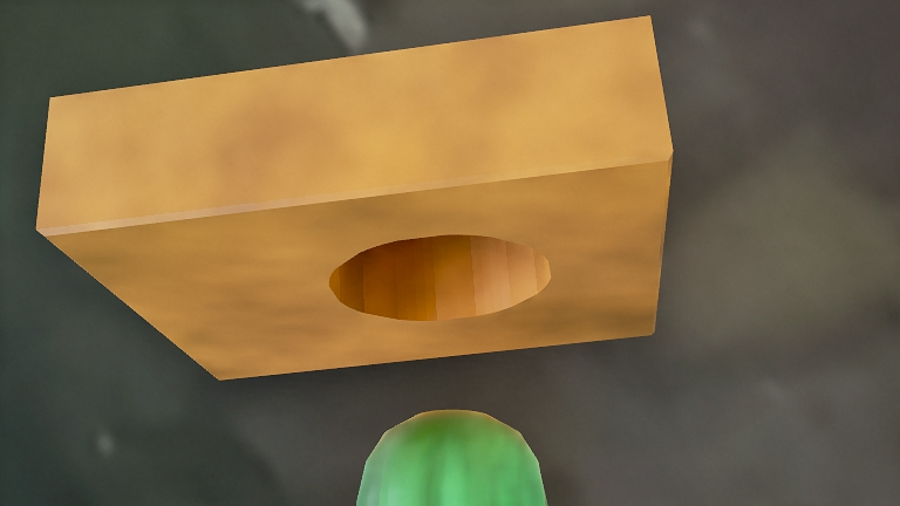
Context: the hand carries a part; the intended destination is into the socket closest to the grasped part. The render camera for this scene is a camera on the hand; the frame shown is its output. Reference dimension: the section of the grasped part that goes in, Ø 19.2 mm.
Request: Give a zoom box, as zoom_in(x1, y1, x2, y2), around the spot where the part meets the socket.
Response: zoom_in(260, 36, 730, 506)
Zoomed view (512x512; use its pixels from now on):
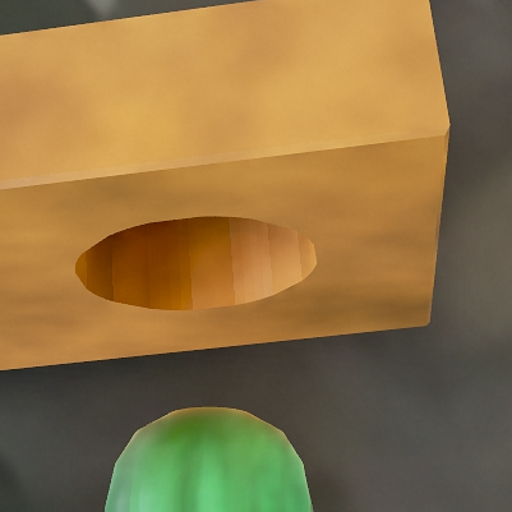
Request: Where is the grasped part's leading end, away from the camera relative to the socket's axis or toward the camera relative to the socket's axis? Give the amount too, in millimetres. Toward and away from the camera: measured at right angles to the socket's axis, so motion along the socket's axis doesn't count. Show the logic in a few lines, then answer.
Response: Leading end at (209, 412), socket at (196, 267)
Gap along the axis ≈ 13.7 mm
Pushed straight in, it lands at (201, 281)
Its miss has a component of 13.9 px away from the camera
Scale that way ≈ 3.74 px/mm
Offset = 13.9 / 3.74 = 3.7 mm
Final answer: 3.7 mm away
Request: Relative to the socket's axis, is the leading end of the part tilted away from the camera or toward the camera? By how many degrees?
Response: 2° toward
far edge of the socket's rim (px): (199, 309)
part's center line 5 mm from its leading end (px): (209, 464)
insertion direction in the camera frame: [-0.06, -0.91, 0.40]
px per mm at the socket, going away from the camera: 3.9
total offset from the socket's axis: 3.7 mm
